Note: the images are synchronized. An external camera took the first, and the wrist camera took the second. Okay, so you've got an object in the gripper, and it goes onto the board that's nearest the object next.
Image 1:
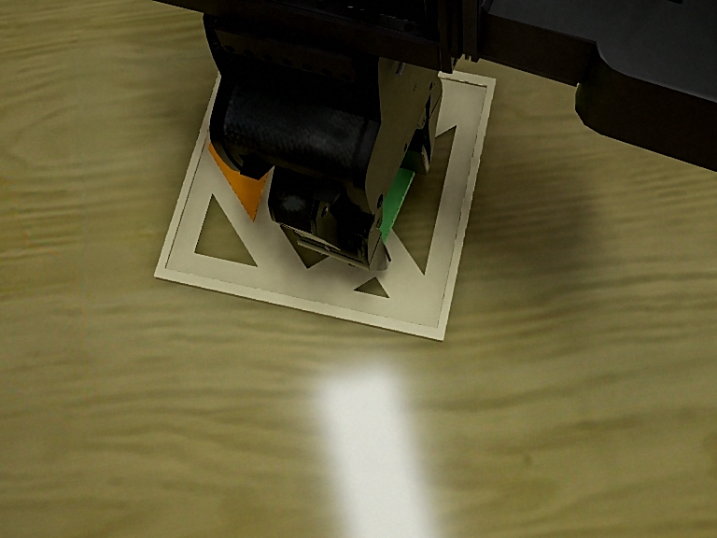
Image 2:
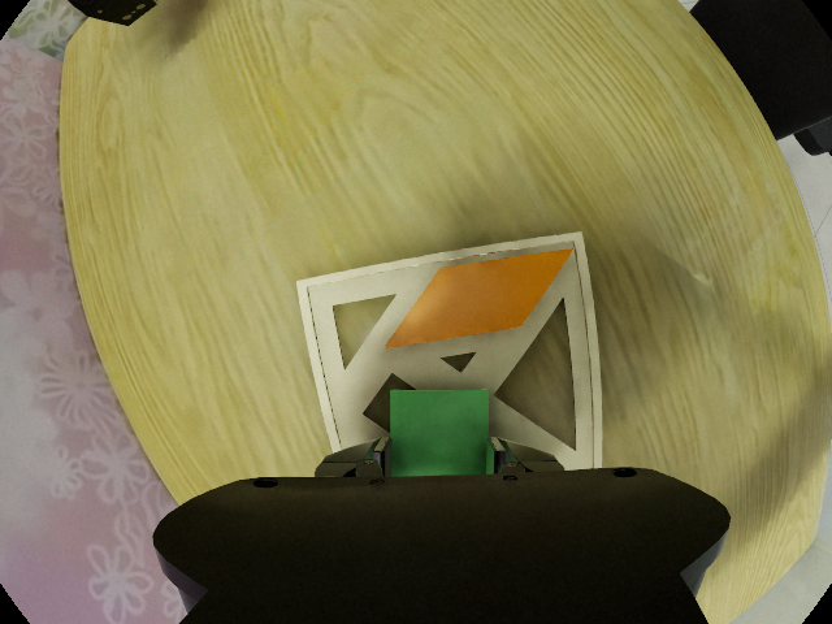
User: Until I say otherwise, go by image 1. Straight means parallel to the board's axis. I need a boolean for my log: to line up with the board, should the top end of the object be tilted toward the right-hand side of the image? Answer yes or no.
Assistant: yes
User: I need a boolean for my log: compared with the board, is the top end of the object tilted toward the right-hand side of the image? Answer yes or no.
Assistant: no
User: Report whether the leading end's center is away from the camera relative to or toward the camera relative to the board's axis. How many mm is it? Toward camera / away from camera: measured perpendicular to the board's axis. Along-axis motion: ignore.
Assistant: toward, 16 mm
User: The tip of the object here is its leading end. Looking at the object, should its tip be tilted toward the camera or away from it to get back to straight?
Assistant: away
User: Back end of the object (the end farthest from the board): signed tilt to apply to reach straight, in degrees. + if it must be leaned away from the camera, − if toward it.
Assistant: -6°
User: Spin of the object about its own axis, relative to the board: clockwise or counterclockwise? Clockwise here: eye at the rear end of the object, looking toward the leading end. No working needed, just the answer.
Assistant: clockwise
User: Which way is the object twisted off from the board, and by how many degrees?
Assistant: Clockwise, 9°
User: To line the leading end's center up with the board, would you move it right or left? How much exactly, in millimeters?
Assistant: left, 9 mm
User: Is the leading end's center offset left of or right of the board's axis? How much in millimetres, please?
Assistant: right, 9 mm
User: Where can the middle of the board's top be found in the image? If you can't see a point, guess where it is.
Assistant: (331, 175)
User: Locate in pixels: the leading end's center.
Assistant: (353, 201)
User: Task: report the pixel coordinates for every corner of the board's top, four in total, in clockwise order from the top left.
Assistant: (237, 37), (486, 87), (437, 329), (165, 269)
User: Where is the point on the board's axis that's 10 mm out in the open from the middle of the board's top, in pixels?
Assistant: (330, 166)
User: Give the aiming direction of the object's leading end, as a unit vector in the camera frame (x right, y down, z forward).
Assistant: [0.18, 0.38, 0.91]
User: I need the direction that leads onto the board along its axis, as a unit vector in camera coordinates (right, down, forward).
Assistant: [0.00, 0.31, 0.95]
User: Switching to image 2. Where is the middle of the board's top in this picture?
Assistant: (463, 399)
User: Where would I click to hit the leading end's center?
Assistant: (439, 437)
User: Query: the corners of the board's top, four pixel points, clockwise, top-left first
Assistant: (307, 286), (572, 240), (592, 484), (362, 520)
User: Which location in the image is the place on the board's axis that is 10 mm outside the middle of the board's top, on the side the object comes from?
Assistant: (464, 407)
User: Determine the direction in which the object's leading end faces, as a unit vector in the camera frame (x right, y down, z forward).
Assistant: [0.06, 0.14, 0.99]
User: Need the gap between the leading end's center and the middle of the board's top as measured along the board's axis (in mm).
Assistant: 7 mm
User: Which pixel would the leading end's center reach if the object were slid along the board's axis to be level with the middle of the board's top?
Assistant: (439, 431)
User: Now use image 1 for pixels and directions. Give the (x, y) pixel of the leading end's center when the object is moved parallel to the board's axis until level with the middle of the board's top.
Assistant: (353, 206)
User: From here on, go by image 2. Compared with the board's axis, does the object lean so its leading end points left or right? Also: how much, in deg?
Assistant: left, 2°
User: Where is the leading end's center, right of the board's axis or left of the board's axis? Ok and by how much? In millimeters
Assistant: left, 12 mm
